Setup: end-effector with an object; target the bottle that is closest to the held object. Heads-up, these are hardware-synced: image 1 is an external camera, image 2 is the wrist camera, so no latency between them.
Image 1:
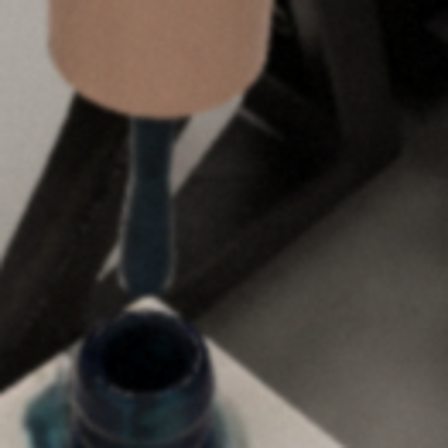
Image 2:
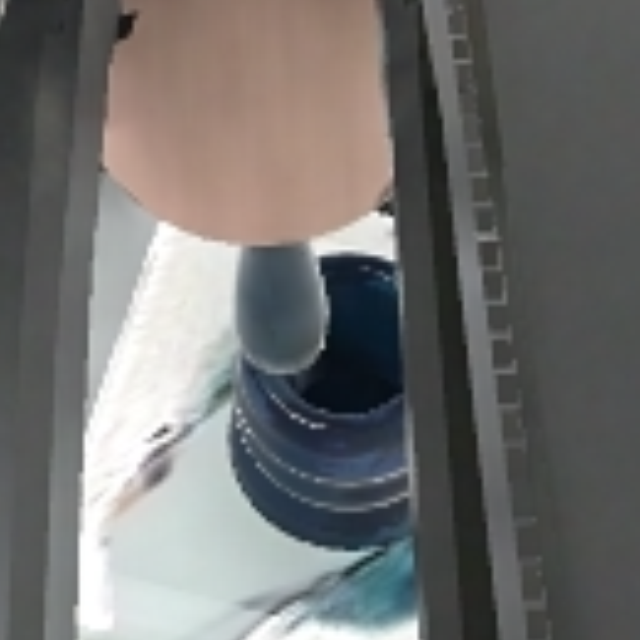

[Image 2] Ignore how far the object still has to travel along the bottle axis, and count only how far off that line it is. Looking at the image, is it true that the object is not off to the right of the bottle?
Yes
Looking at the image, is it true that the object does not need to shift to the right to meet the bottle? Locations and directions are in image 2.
No
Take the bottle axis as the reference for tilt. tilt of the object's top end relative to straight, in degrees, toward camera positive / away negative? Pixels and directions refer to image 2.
-2°
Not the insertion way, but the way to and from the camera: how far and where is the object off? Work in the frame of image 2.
1.8 mm too close to the camera
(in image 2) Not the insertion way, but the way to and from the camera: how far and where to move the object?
1.8 mm farther from the camera
